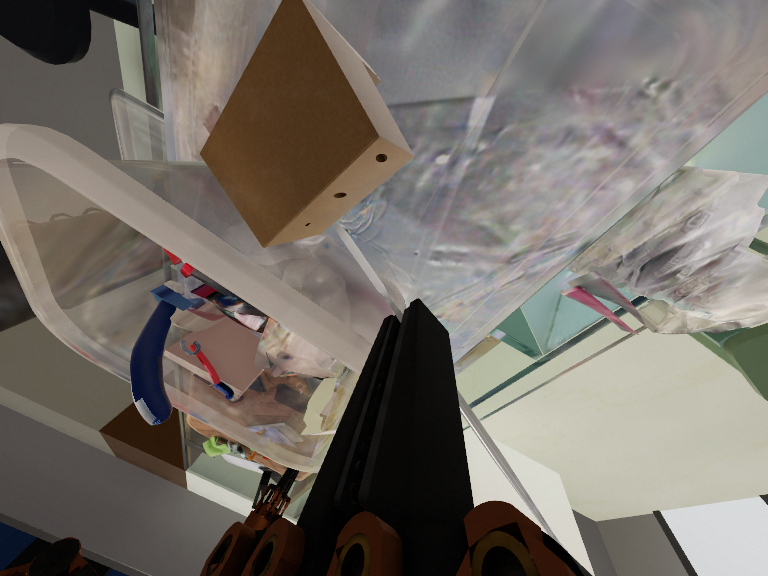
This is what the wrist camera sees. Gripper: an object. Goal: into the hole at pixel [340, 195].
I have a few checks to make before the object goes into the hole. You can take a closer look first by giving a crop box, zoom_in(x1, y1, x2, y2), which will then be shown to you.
zoom_in(270, 160, 400, 290)
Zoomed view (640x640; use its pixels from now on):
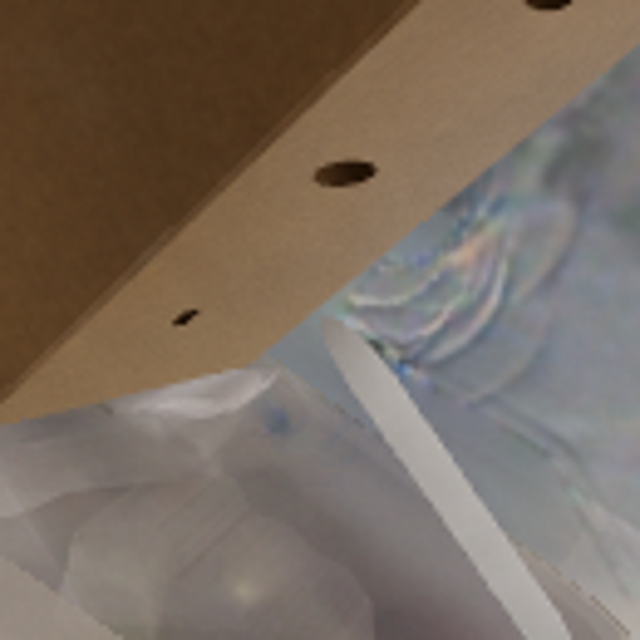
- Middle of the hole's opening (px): (346, 173)
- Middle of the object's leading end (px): (329, 318)
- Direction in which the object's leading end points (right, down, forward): [-0.57, -0.82, 0.01]
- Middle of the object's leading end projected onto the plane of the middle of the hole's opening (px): (273, 227)
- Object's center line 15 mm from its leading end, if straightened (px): (427, 475)
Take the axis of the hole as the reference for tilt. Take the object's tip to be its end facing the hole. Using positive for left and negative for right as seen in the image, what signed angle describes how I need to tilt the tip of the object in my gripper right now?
-3°
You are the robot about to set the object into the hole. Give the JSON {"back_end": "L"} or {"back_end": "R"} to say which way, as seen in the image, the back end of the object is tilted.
{"back_end": "R"}
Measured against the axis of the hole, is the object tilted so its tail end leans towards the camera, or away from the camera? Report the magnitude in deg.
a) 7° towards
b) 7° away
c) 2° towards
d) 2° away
a
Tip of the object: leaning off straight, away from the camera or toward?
Away
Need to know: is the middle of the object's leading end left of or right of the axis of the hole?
Left
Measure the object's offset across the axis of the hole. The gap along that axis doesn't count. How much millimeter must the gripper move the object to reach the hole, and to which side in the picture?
7.3 mm to the right
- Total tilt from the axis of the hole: 8°
